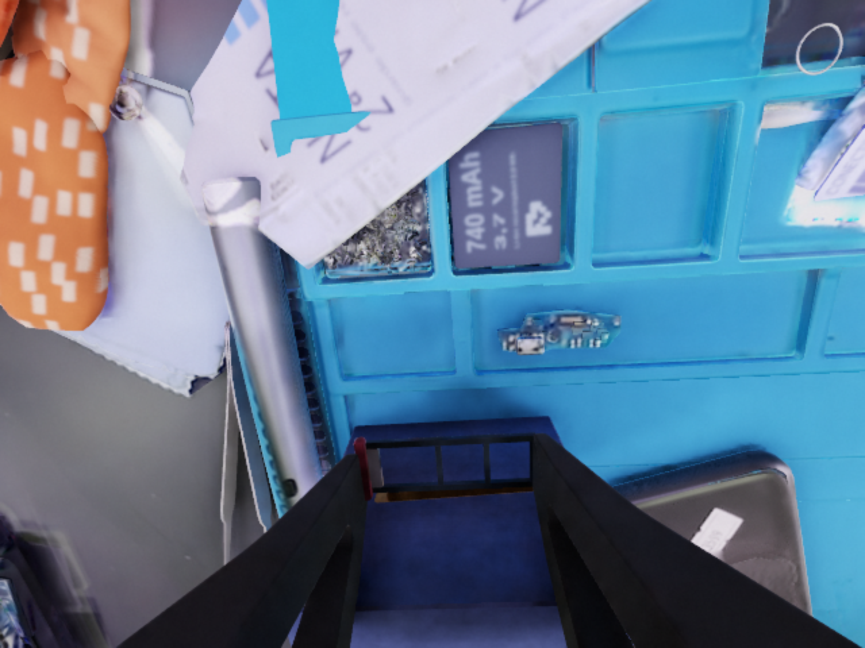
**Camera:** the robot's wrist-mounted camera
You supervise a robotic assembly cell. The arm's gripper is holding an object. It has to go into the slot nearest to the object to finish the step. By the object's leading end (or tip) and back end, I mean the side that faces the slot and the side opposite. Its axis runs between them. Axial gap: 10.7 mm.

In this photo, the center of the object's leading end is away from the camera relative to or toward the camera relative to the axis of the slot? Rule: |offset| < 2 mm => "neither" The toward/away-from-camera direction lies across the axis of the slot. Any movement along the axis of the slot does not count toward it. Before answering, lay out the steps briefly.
Leading end at (448, 494), slot at (461, 493)
Gap along the axis ≈ 10.7 mm
Pushed straight in, it lands at (451, 530)
Its miss has a component of 35.4 px toward the camera
Scale that way ≈ 2.94 px/mm
Offset = 35.4 / 2.94 = 12.0 mm
=> Toward
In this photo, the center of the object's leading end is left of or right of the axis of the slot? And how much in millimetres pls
3.3 mm left
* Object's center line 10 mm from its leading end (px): (445, 459)
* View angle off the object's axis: 49°
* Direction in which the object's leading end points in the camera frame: [0.07, 0.95, 0.31]
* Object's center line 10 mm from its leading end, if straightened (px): (445, 459)
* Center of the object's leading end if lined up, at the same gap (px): (459, 461)
